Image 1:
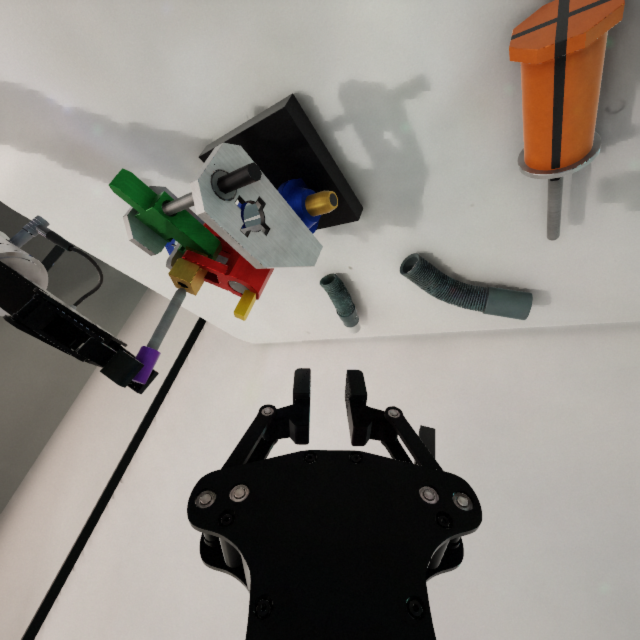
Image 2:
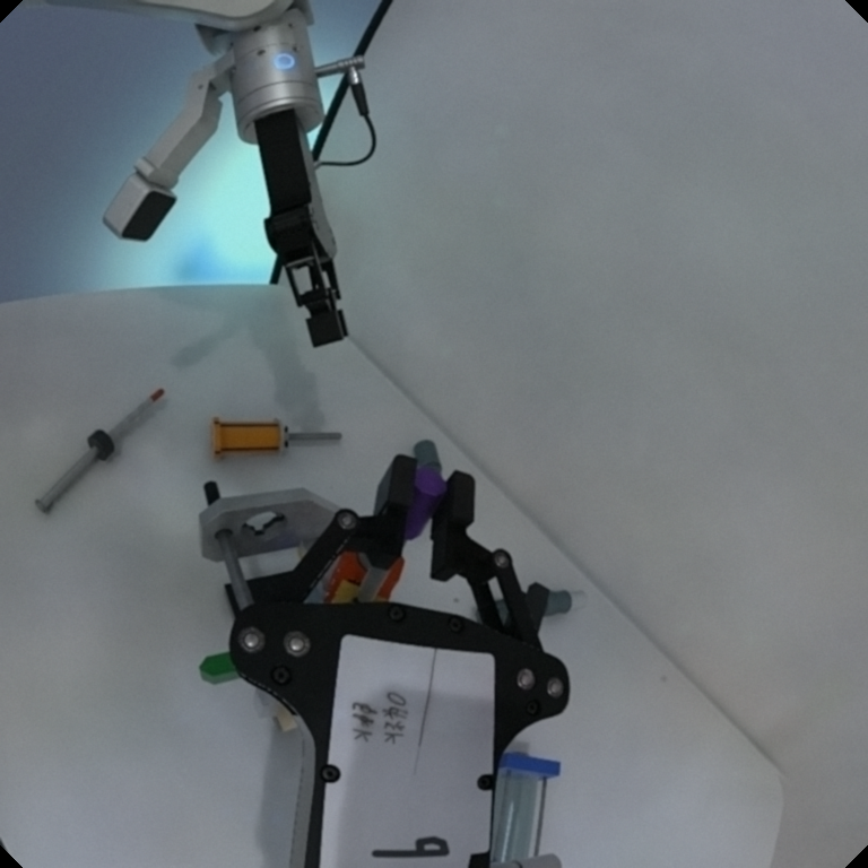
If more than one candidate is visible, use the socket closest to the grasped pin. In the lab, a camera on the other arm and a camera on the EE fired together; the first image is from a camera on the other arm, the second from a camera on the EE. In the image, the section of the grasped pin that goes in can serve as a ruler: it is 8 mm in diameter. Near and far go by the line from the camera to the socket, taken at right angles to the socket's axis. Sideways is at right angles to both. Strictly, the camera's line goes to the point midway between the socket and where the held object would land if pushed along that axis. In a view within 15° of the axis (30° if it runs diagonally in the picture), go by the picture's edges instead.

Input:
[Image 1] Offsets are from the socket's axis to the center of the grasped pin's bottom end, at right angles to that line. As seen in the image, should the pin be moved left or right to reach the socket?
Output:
Left

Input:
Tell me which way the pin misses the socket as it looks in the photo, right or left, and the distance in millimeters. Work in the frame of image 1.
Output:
Right, 1.9 millimeters

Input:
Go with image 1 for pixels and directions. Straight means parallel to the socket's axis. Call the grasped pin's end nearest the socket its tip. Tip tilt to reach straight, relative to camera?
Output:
2° toward the camera.

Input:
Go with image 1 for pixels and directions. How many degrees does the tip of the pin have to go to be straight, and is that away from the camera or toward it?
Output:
2°, toward the camera

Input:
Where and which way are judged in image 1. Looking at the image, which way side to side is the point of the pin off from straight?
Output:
Left
